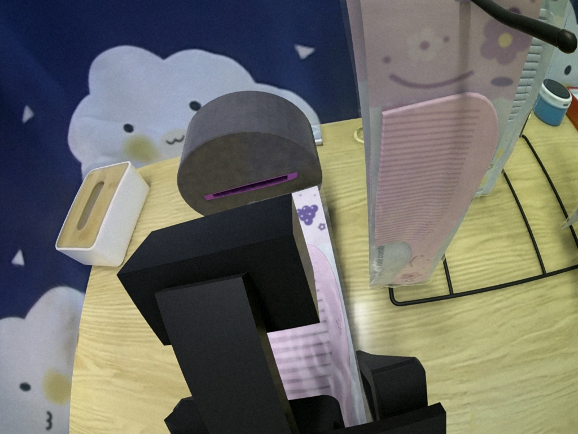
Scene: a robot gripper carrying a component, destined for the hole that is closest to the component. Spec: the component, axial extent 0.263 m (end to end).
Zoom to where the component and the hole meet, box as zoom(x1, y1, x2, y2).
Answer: zoom(130, 84, 480, 434)
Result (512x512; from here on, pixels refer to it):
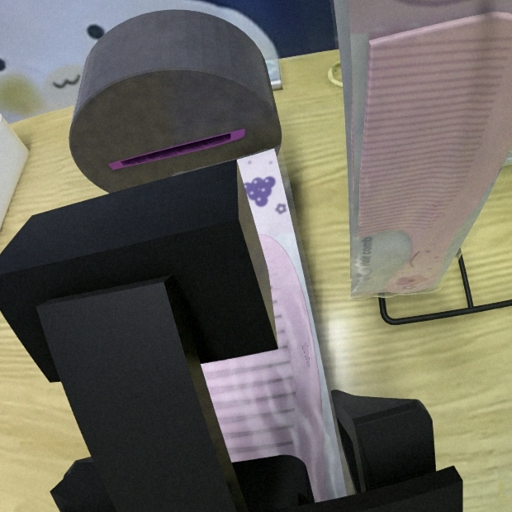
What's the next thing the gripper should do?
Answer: Swing the component's tail end 3° left and 3° toward the camera, pivoting on its leading end. Shift the component 26.7 mm left and 2.0 mm away from the camera. Then slide it straight in.
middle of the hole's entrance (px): (175,151)
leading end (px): (224,159)
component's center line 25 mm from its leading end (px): (230,199)
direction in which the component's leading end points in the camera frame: [-0.15, -0.85, 0.50]
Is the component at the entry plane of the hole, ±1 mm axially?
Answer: no
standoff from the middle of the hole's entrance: 10.1 mm
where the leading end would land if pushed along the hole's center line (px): (222,145)
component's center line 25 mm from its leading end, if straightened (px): (228,198)
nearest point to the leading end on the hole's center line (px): (175,165)
